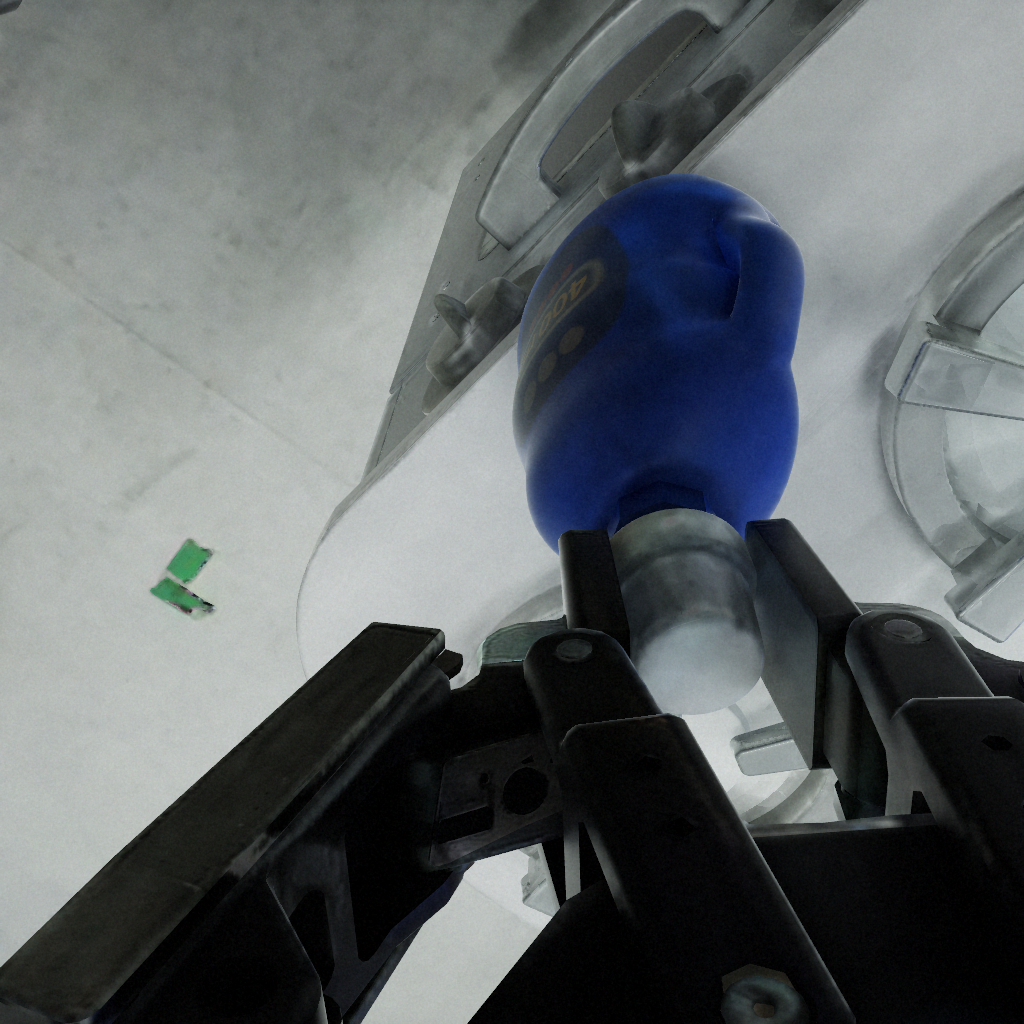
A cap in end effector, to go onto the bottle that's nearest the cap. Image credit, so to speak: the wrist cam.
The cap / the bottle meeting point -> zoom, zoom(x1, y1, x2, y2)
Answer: zoom(500, 390, 830, 720)
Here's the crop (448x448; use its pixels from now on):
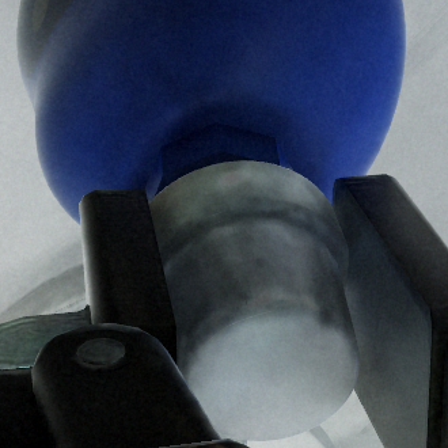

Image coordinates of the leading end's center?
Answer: [232, 246]

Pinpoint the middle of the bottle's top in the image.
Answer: [224, 219]

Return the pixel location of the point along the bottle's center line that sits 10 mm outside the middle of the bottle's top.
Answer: [229, 268]

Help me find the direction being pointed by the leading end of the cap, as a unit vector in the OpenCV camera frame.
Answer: [-0.05, -0.53, 0.85]

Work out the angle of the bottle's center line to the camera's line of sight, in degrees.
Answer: 35°

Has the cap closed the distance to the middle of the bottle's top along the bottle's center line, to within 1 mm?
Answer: no

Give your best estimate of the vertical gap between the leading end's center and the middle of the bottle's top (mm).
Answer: 8 mm

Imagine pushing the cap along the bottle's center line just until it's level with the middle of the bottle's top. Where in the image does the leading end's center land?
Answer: [228, 207]

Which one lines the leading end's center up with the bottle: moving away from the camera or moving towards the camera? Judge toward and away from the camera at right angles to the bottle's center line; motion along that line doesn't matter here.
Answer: away

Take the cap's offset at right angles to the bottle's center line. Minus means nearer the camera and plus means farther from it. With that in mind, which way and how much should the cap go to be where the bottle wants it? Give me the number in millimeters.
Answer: +2 mm

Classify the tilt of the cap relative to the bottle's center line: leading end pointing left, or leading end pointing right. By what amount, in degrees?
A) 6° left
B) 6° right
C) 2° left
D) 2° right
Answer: A

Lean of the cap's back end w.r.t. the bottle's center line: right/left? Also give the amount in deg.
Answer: right, 6°
